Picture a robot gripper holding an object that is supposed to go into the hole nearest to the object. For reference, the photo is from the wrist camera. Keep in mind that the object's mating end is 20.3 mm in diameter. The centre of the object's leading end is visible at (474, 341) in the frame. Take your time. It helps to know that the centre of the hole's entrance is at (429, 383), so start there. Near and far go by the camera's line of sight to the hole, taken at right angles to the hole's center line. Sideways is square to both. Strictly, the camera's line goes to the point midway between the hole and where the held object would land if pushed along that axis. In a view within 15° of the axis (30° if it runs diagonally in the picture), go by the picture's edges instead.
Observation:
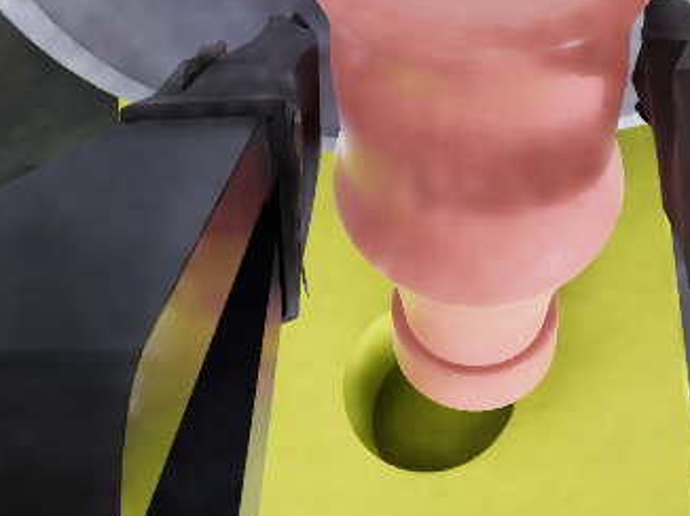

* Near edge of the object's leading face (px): (515, 405)
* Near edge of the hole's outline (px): (473, 459)
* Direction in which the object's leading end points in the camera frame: [0.00, 0.61, 0.79]
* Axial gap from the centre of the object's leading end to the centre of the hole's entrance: 7 mm
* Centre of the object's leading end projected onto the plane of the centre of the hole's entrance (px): (482, 357)

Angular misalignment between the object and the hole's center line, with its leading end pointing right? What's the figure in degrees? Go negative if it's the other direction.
-14

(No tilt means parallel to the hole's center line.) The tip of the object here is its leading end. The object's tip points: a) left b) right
a

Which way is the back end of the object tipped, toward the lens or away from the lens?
Away from the lens

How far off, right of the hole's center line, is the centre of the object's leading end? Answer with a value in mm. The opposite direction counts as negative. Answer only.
8

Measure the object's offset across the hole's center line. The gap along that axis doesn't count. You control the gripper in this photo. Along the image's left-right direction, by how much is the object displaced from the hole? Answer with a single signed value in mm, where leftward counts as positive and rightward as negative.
-8 mm
